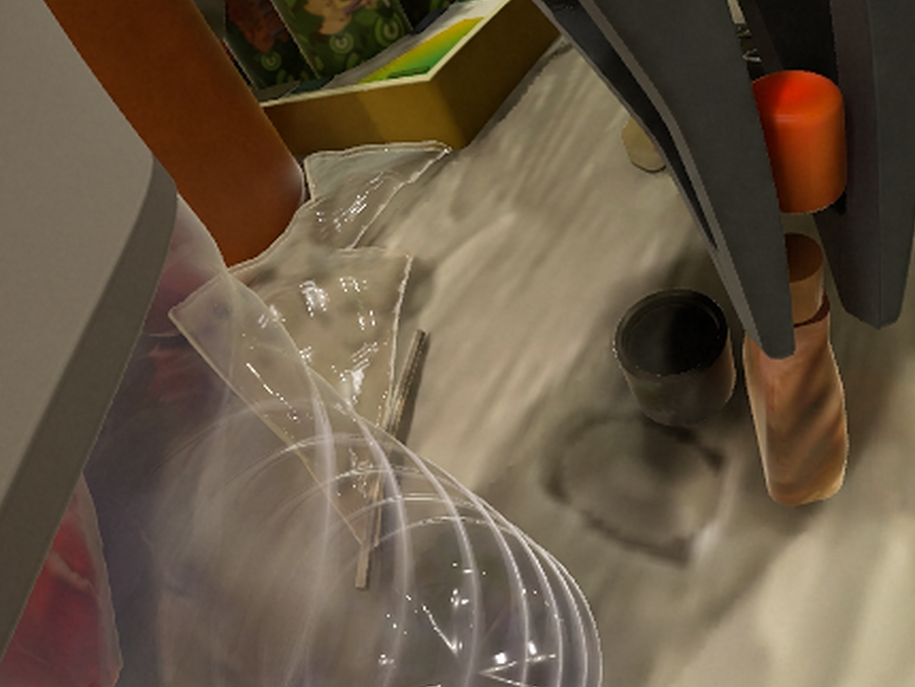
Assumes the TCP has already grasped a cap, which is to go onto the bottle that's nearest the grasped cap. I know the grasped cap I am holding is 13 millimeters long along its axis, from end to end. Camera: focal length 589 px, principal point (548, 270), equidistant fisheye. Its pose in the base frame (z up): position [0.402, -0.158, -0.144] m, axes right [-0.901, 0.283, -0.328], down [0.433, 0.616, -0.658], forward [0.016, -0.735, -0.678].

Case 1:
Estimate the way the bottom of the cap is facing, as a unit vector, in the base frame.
[0.03, 0.03, -1.00]
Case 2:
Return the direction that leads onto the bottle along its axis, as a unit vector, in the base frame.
[0.00, 0.00, -1.00]
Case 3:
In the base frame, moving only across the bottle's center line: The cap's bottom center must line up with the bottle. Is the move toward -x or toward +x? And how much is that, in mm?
+x, 1.6 mm
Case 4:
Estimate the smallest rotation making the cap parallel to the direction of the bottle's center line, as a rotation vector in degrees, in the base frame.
[-2, 2, 0]
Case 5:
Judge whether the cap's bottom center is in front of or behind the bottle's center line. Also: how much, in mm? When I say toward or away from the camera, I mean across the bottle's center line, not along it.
behind, 0.6 mm
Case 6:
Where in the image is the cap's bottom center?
(797, 185)
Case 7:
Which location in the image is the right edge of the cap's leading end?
(846, 182)
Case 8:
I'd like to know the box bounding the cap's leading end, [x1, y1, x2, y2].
[748, 155, 846, 218]
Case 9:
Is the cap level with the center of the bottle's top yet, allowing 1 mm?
no
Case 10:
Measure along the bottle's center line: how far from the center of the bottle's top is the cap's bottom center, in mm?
12.4 mm
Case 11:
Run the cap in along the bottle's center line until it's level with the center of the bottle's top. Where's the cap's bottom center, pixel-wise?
(800, 253)
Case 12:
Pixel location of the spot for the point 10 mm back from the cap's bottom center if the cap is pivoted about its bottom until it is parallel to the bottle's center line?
(792, 118)
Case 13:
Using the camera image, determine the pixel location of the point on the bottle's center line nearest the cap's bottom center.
(785, 188)
